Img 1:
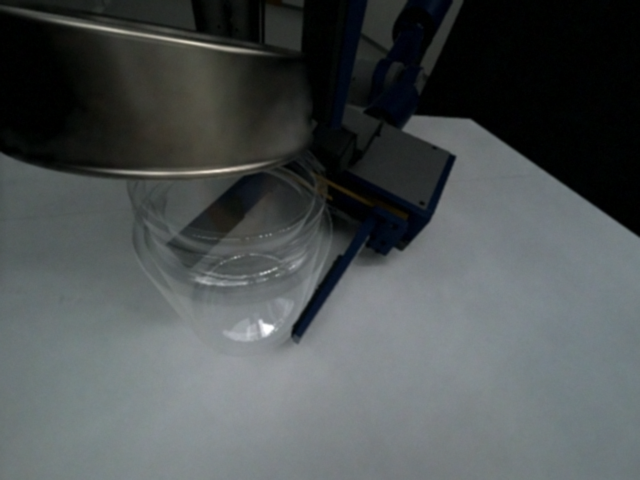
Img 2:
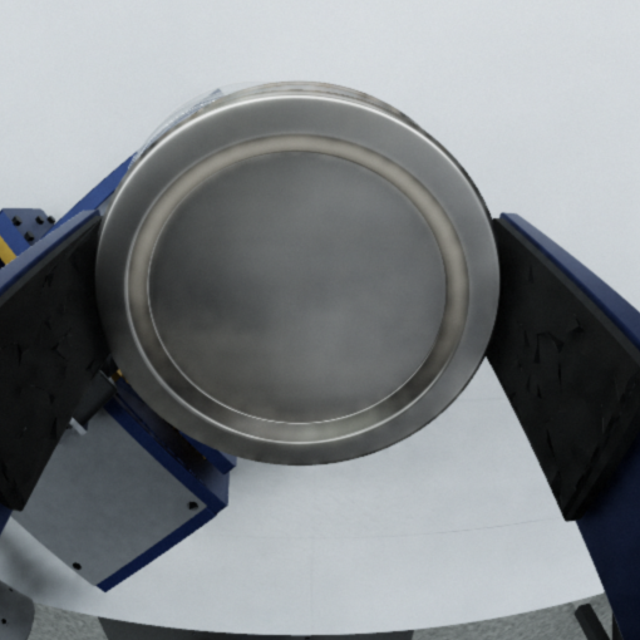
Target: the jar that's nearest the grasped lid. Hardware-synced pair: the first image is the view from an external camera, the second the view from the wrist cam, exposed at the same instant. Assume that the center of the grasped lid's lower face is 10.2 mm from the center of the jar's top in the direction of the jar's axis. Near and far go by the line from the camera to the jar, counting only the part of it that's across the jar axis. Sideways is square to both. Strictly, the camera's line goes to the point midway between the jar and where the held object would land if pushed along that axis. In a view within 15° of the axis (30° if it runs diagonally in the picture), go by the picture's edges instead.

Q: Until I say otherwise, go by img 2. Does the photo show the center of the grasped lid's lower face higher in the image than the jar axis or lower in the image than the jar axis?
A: Lower
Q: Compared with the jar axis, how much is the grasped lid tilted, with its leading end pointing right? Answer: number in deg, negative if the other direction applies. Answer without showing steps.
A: 1
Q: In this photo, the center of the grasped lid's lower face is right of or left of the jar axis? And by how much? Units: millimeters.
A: Right, 12.4 mm
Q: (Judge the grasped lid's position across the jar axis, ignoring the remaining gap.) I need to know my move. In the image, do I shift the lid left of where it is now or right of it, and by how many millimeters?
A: Left of it, 12.4 mm
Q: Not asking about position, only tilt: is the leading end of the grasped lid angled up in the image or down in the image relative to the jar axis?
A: Up
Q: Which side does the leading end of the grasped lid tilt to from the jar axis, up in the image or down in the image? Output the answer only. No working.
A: Up
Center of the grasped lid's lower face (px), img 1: (188, 123)
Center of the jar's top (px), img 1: (239, 168)
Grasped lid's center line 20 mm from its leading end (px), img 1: (167, 31)
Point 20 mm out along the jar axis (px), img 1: (233, 102)
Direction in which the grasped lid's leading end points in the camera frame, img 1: [-0.14, 0.75, 0.64]
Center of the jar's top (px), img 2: (242, 224)
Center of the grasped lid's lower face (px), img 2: (298, 268)
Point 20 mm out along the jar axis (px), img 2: (228, 235)
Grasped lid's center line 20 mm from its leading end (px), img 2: (295, 314)
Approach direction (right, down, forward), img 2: [0.00, -0.29, 0.96]
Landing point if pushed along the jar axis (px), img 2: (298, 259)
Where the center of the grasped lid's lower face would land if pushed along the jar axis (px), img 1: (195, 155)
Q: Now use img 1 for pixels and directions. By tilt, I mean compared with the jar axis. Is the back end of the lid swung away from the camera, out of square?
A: Yes
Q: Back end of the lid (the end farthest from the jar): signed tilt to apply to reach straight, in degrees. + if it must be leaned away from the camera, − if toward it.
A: -11°
